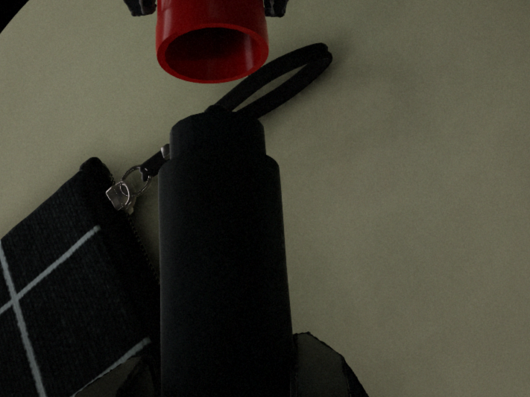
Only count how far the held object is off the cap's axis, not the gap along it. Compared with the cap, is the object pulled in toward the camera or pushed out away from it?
Pulled in
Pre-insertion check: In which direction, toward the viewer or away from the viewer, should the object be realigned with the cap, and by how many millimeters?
Away from the viewer, 1.6 mm
